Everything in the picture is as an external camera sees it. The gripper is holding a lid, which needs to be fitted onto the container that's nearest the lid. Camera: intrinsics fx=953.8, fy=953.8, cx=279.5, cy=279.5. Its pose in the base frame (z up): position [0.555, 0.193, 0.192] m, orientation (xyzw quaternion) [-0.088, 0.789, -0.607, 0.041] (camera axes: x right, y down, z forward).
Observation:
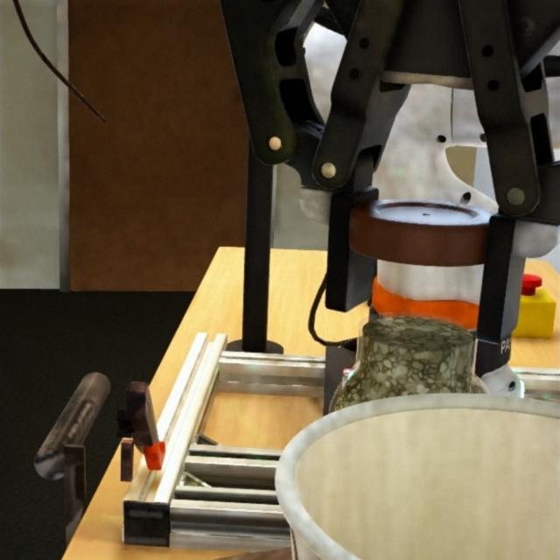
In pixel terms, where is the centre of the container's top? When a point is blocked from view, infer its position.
(417, 328)

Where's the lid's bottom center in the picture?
(423, 249)

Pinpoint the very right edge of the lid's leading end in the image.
(499, 255)

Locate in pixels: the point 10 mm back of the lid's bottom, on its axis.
(426, 217)

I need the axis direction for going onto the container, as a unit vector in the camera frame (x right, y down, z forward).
[-0.04, 0.96, 0.26]

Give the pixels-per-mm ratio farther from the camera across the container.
1.0

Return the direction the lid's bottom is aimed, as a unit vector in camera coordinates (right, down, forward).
[-0.04, 0.97, 0.24]

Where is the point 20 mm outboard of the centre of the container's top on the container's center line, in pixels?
(422, 265)

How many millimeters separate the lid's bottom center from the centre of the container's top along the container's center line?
25.5 mm

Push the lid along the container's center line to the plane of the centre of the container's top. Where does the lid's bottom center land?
(416, 330)

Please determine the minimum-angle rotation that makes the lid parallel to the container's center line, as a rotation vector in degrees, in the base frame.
[-1, 0, 0]

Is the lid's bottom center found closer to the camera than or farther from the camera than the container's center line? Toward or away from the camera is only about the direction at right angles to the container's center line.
Closer

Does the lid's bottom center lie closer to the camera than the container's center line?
Yes

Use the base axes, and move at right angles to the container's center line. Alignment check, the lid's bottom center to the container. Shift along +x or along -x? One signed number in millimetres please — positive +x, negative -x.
-0.2

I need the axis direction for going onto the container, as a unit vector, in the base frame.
[0.00, 0.00, -1.00]

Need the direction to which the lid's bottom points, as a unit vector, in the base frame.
[0.00, 0.01, -1.00]
